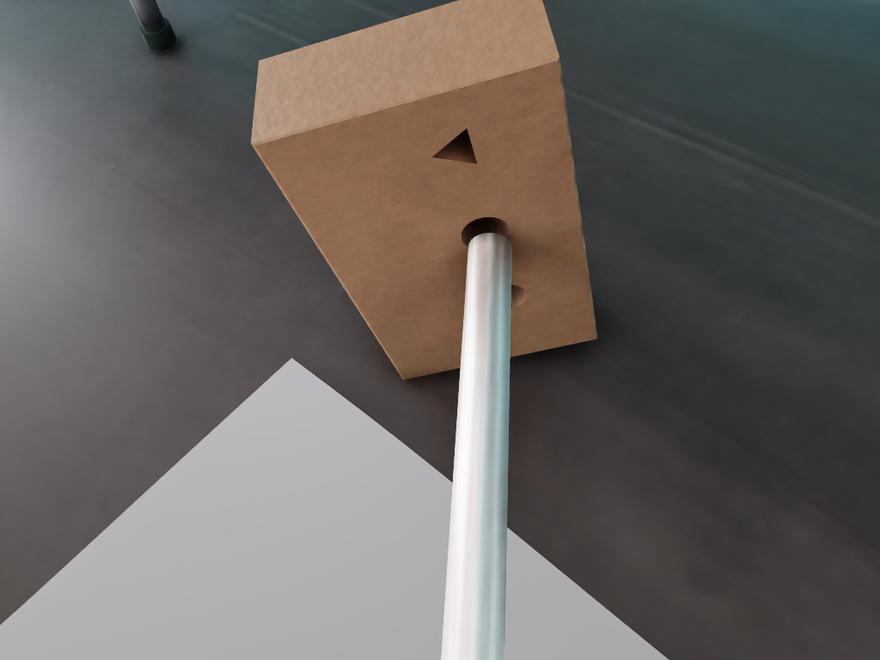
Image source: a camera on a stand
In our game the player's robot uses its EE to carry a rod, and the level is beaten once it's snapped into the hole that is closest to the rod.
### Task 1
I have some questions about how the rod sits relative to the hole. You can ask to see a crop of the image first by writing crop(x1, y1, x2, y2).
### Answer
crop(350, 130, 560, 340)
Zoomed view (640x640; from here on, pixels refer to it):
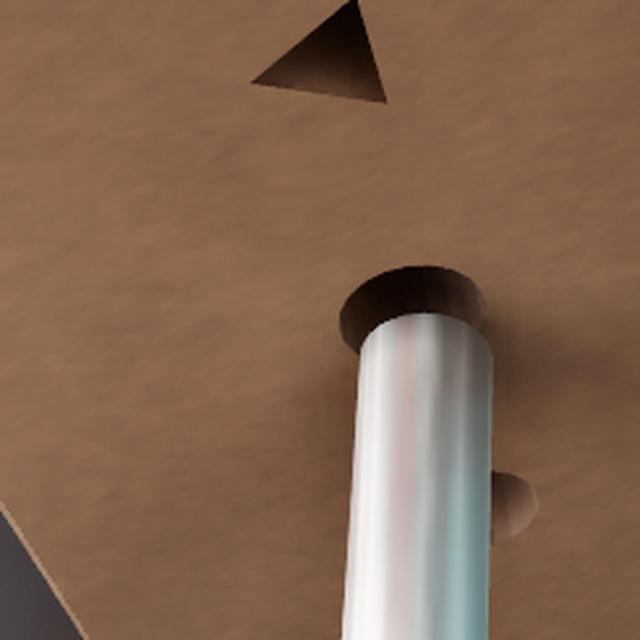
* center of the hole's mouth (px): (412, 316)
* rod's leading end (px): (426, 358)
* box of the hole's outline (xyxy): [339, 265, 485, 365]
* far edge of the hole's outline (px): (420, 364)
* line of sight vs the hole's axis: 49 degrees
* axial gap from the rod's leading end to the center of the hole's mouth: 0.001 m
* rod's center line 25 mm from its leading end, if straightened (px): (465, 594)
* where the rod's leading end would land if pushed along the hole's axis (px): (424, 346)
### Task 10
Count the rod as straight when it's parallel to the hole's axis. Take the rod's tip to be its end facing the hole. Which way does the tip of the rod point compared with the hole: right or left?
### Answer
Right
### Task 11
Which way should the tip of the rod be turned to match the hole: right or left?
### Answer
Left
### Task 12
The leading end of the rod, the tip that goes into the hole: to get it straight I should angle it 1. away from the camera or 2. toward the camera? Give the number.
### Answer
2
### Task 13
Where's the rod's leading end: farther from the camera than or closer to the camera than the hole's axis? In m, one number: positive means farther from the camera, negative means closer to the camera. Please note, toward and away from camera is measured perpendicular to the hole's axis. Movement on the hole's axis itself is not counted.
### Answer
0.004
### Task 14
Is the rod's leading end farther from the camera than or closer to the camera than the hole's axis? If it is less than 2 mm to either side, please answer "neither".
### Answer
farther
